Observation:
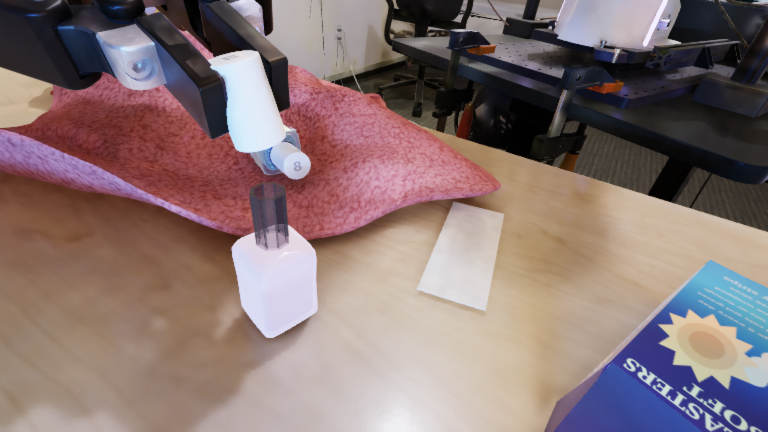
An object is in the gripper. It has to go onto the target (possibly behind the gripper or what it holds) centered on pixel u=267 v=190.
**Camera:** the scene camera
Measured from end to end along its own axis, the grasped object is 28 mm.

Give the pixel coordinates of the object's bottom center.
[261, 140]
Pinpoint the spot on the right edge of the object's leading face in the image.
[286, 133]
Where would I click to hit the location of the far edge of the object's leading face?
[260, 131]
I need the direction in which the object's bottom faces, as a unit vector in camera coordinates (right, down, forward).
[0.14, 0.79, 0.60]
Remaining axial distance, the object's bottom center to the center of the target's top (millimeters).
19 mm
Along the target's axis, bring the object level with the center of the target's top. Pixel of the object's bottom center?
[266, 187]
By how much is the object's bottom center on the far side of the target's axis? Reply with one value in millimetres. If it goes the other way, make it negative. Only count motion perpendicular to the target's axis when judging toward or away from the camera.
3
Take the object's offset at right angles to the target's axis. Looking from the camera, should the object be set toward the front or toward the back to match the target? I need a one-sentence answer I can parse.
It should be set toward the front.
